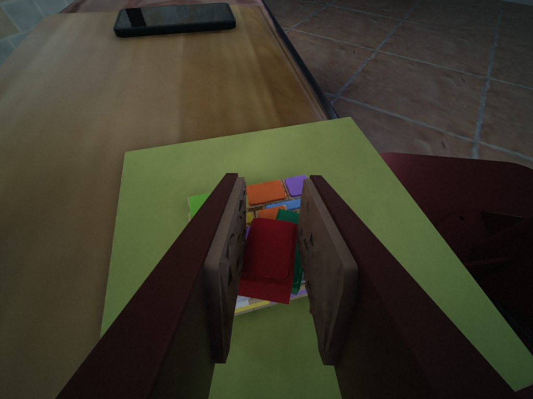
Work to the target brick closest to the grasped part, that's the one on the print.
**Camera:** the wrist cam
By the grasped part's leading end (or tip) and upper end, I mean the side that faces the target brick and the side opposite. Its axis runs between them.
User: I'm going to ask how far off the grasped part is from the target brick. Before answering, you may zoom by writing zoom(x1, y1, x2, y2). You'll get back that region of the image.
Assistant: zoom(140, 129, 410, 399)
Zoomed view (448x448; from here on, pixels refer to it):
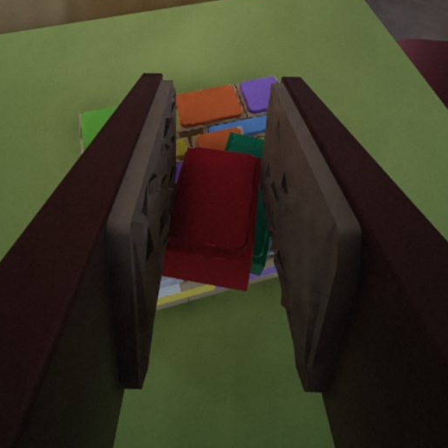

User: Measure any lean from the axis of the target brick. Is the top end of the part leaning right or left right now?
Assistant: Left

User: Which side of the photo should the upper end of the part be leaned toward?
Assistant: The right.

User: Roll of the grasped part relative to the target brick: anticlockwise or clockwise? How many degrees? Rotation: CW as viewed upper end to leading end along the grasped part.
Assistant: 6° anticlockwise

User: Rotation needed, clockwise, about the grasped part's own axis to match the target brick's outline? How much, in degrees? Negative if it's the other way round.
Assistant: 6

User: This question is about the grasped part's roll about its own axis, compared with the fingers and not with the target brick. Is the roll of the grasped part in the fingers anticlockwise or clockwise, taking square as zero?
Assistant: clockwise

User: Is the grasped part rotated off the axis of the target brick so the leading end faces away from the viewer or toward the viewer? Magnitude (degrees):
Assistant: 14° toward

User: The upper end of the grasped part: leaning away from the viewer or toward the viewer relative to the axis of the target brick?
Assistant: away

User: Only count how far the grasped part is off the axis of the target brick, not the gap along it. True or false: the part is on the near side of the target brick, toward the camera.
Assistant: True

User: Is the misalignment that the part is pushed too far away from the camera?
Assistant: No

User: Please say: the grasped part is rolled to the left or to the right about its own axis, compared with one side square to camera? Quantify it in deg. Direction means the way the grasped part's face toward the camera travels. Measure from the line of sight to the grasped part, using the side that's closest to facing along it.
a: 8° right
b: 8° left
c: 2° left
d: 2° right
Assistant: b

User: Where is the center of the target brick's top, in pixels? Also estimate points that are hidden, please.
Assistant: [246, 188]

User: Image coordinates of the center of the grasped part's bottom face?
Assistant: [213, 226]

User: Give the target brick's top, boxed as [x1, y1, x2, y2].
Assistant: [201, 131, 285, 258]

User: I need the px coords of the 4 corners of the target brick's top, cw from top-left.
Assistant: [233, 131], [285, 144], [262, 258], [201, 240]

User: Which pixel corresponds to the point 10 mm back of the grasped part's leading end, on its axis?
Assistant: [215, 196]

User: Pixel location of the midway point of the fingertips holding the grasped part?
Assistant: [219, 136]

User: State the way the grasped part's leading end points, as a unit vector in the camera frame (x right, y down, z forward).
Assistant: [-0.01, 0.76, 0.65]

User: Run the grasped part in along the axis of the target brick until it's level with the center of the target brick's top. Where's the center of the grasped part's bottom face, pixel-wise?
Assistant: [213, 239]
